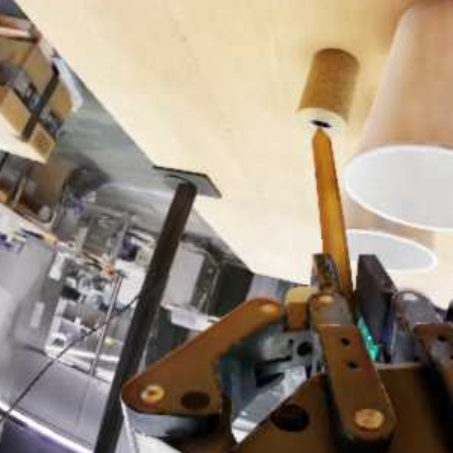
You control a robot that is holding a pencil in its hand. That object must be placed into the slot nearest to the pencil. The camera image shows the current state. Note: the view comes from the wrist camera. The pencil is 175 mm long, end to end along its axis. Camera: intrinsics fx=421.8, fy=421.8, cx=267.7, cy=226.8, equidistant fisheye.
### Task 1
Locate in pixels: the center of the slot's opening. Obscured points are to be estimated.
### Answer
x=321, y=123

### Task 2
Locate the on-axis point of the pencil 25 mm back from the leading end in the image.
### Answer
x=322, y=148

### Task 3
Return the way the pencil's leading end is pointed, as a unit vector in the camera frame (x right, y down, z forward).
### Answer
[0.02, -0.73, 0.69]

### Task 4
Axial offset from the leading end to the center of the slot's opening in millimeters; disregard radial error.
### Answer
3.5 mm

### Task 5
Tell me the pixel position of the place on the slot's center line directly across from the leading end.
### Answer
x=319, y=128

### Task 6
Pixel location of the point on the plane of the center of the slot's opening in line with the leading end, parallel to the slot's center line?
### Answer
x=320, y=121

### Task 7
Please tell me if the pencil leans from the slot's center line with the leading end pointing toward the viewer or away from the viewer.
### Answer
away

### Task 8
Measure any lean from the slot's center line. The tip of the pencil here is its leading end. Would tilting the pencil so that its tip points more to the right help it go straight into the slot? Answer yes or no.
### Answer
yes

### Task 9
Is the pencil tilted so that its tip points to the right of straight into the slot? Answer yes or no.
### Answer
no

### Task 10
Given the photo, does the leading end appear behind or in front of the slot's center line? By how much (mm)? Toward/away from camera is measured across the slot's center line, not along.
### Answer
in front, 2.9 mm

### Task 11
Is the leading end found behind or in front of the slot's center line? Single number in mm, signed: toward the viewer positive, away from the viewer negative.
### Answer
2.9
